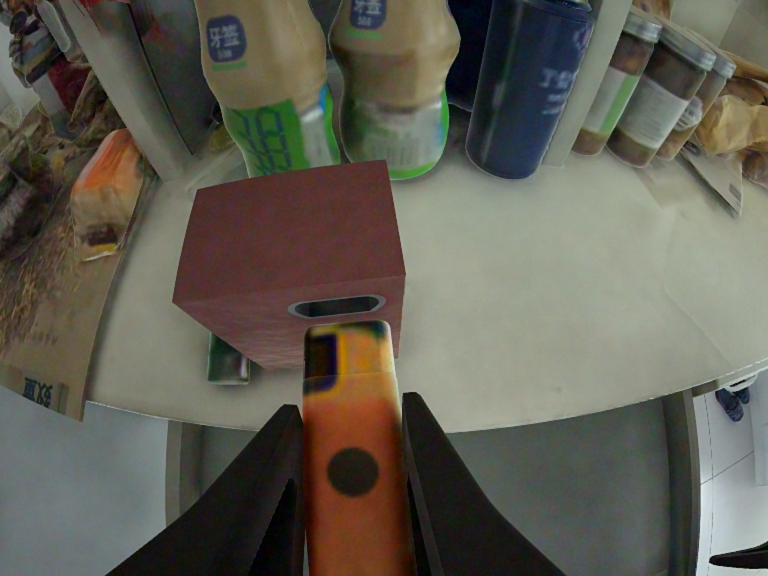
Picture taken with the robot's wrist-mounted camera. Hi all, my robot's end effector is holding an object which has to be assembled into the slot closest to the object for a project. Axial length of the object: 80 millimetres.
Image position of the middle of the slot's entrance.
[336, 307]

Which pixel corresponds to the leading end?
[346, 329]

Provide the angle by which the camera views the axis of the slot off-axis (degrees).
66.5 degrees

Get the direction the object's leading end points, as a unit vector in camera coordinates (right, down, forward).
[-0.09, -0.81, 0.58]

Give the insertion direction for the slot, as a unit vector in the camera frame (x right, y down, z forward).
[-0.11, -0.89, 0.44]

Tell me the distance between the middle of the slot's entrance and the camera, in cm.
9.2 cm

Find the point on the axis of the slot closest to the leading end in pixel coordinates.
[338, 332]

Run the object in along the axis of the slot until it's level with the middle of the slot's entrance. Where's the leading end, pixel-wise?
[345, 303]

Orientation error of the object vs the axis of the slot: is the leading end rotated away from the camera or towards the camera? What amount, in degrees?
Away, 9.3 degrees

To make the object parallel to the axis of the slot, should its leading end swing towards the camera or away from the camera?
Towards

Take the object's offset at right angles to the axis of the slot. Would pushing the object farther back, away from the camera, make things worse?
No

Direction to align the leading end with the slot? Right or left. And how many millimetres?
Left, 2.3 mm

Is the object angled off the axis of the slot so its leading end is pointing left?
No

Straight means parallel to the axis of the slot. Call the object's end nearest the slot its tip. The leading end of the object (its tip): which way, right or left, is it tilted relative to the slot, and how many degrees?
Right, 2.0°

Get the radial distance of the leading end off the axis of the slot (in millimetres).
3.3 mm
